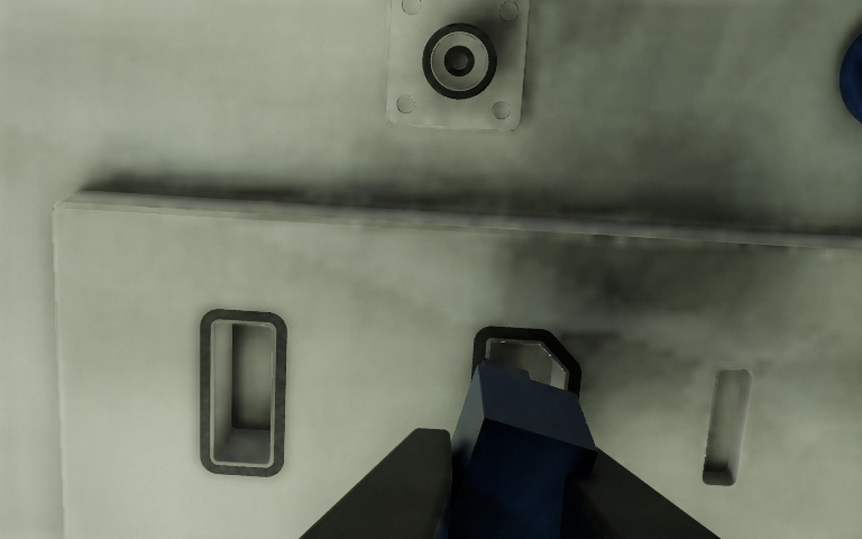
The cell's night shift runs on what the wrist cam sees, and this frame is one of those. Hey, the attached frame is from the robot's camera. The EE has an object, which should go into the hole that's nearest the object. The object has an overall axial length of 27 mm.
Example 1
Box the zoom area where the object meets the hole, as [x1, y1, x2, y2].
[300, 189, 650, 539]
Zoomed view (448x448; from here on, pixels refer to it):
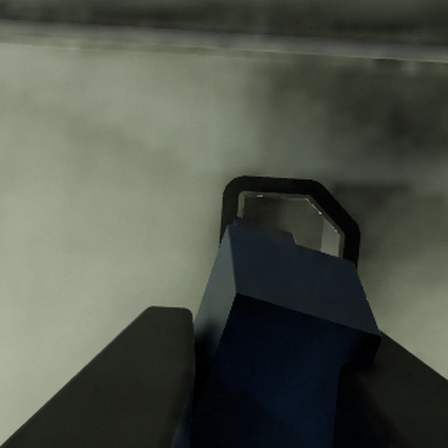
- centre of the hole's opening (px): [284, 284]
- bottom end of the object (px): [247, 302]
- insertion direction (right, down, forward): [0.01, -0.24, 0.97]
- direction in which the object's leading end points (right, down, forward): [0.00, -0.23, 0.97]
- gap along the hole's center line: 2.4 mm
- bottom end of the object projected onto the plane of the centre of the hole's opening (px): [246, 292]
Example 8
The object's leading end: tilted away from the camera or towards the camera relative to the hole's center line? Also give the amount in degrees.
away, 1°
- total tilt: 1°
